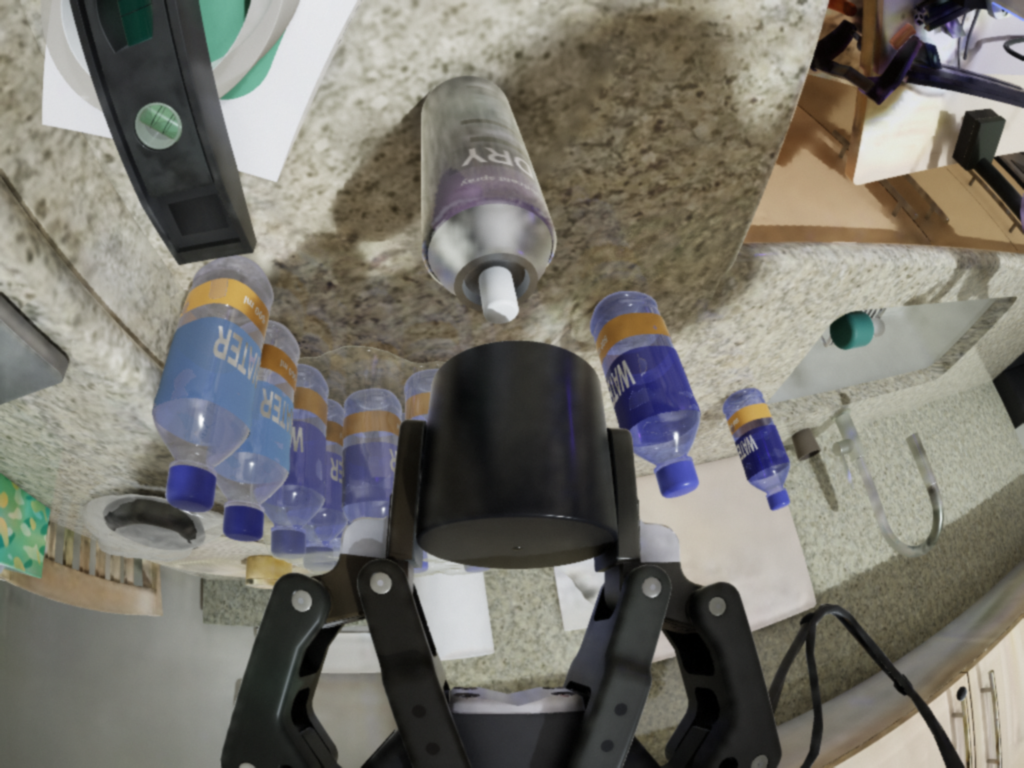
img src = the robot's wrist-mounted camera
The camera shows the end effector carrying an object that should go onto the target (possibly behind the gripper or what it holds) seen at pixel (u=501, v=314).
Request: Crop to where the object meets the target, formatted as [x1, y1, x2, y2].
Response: [320, 230, 650, 560]
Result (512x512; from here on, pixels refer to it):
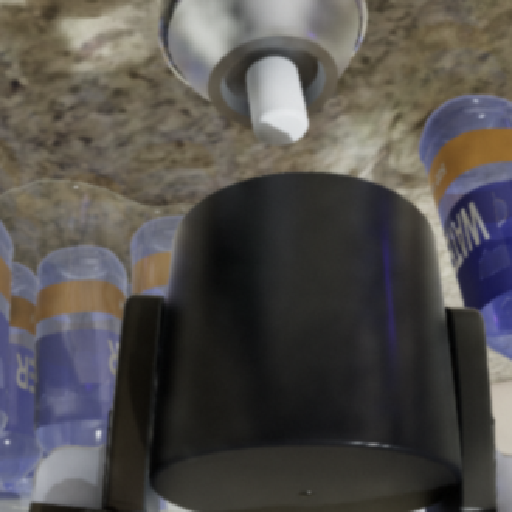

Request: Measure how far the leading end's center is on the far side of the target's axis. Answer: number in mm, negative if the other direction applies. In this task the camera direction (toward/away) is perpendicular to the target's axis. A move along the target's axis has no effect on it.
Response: 3

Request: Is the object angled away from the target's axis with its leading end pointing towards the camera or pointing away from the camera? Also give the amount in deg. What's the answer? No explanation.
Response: 5° away

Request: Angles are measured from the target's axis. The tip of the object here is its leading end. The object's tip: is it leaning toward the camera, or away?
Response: away

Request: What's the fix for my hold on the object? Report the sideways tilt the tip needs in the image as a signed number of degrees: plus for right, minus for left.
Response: -8°

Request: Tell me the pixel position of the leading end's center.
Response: (304, 257)

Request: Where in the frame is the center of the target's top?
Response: (281, 130)

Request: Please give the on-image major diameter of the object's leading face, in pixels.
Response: 263

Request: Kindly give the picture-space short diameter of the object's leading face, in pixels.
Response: 150

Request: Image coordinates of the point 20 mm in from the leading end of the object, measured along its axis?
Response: (305, 349)

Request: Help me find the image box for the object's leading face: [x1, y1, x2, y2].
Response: [173, 170, 435, 321]

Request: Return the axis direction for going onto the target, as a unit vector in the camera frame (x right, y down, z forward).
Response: [-0.15, -0.85, 0.51]

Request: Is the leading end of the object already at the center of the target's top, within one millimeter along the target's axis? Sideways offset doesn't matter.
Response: No

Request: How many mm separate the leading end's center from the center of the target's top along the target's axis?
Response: 30 mm

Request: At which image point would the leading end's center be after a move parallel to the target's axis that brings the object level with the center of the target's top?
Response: (283, 138)

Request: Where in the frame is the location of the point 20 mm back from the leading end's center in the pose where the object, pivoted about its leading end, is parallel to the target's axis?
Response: (321, 351)
